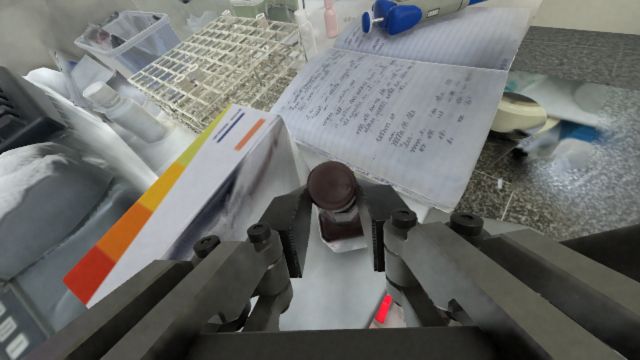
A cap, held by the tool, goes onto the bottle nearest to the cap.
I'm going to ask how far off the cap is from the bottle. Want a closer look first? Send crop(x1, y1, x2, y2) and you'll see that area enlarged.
crop(270, 170, 370, 270)
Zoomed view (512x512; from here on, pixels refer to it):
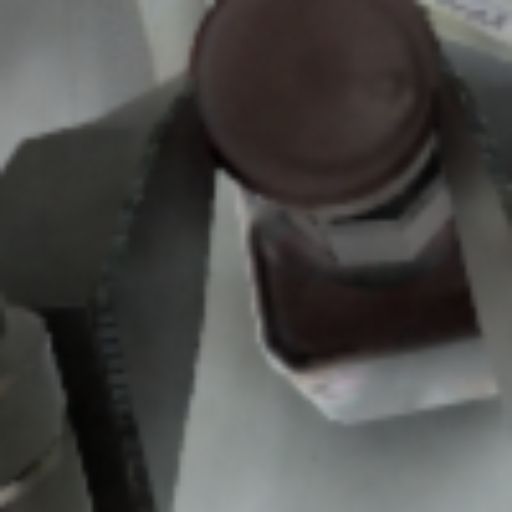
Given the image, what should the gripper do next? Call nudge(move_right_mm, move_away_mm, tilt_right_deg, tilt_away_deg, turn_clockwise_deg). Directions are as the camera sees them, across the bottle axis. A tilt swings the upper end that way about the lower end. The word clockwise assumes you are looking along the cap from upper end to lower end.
nudge(2.8, -5.3, 0, 15, 0)
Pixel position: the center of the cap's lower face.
(324, 102)
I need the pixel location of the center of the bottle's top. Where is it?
(362, 148)
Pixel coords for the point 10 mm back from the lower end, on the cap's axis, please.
(318, 83)
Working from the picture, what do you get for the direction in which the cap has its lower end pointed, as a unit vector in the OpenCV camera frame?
[0.13, 0.25, 0.96]
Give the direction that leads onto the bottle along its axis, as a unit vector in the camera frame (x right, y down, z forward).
[0.20, 0.48, 0.86]
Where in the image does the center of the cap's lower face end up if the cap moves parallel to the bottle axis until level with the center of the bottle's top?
(328, 116)
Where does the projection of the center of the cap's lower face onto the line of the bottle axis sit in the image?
(358, 135)
